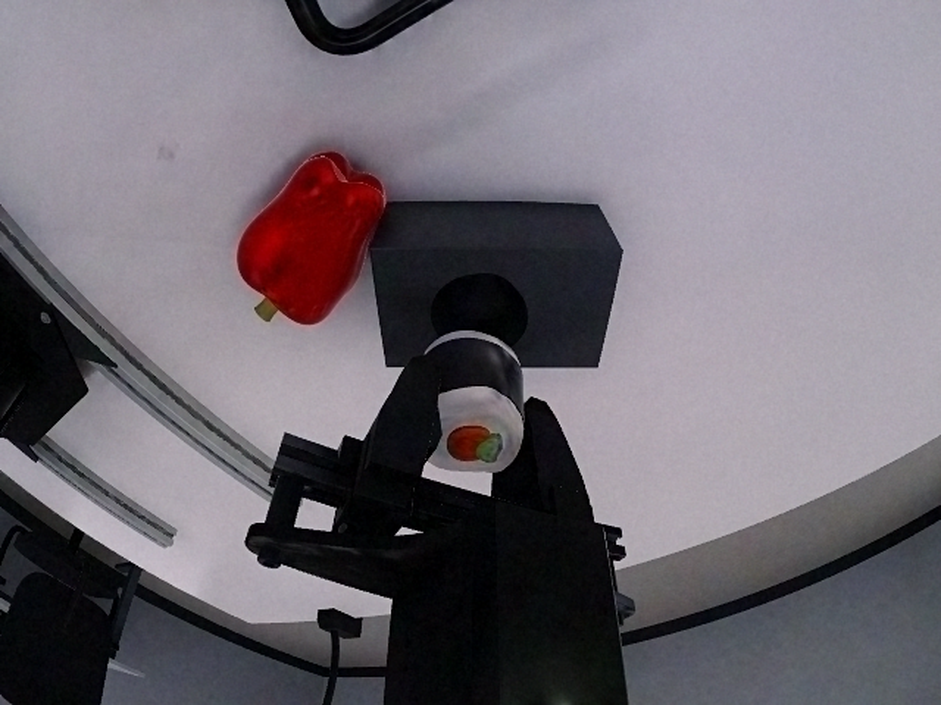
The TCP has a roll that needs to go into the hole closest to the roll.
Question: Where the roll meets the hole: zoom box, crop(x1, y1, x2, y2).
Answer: crop(310, 190, 610, 490)
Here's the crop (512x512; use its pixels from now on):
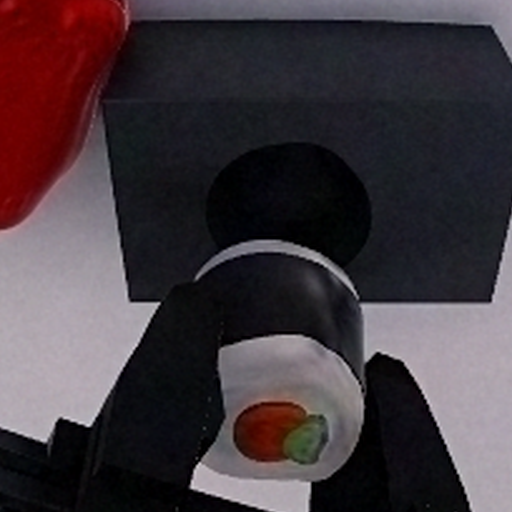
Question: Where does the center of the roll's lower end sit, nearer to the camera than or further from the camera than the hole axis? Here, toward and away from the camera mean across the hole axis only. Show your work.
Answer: Leading end at [275, 303], hole at [291, 216]
Gap along the axis ≈ 26.8 mm
Pushed straight in, it lands at [275, 221]
Its miss has a component of 5.1 px further from the camera
Scale that way ≈ 3.6 px/mm
Offset = 5.1 / 3.6 = 1.4 mm
So: Further
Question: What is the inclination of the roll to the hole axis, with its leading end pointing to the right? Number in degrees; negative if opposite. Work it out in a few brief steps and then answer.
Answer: Leading end at [275, 303]
30 mm back along its center line: [274, 421]
If it were straight, that would be at [275, 421]
The difference has a component of 1.1 px to the left
At about 5.86 px/mm, that's 1.1 / 5.86 = 0.2 mm
Its back end leans asin(0.2 / 30) = 0° that way
So: 0
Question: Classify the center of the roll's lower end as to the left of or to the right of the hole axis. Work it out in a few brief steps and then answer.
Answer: Leading end at [275, 303], hole at [291, 216]
Gap along the axis ≈ 26.8 mm
Pushed straight in, it lands at [275, 221]
Its miss has a component of 16.3 px to the left
Scale that way ≈ 4.53 px/mm
Offset = 16.3 / 4.53 = 3.6 mm
So: Left
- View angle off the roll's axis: 43°
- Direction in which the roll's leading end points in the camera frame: [0.01, -0.65, 0.76]
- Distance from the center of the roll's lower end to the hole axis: 3.9 mm
